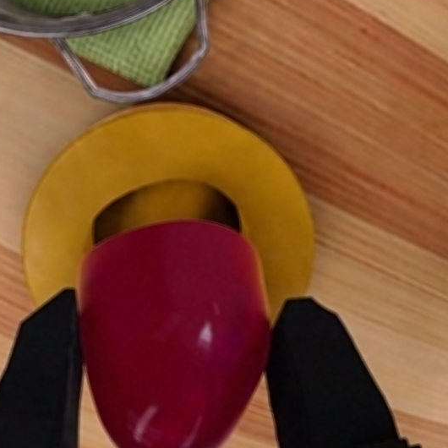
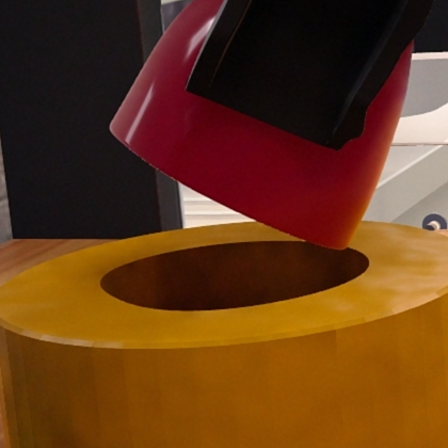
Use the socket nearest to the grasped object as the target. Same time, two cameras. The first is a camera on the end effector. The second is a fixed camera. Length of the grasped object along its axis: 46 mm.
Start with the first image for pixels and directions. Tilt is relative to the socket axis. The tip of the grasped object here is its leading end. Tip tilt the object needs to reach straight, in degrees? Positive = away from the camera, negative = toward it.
+32°
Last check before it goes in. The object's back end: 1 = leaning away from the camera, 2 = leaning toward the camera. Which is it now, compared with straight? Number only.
1
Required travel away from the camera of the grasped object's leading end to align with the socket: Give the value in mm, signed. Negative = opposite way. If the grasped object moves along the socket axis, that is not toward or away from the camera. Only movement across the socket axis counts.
-0.3
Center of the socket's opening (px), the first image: [168, 258]
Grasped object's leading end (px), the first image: [170, 278]
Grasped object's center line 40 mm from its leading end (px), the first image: [180, 442]
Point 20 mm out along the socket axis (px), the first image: [170, 287]
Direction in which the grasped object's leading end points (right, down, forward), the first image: [-0.05, -0.57, 0.82]
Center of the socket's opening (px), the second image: [231, 272]
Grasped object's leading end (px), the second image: [225, 187]
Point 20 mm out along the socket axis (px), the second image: [219, 148]
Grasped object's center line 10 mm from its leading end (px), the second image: [253, 130]
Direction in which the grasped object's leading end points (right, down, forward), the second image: [-0.45, 0.89, 0.11]
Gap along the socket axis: 13.7 mm
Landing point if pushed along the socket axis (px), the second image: [233, 272]
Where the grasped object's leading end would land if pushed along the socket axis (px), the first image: [169, 259]
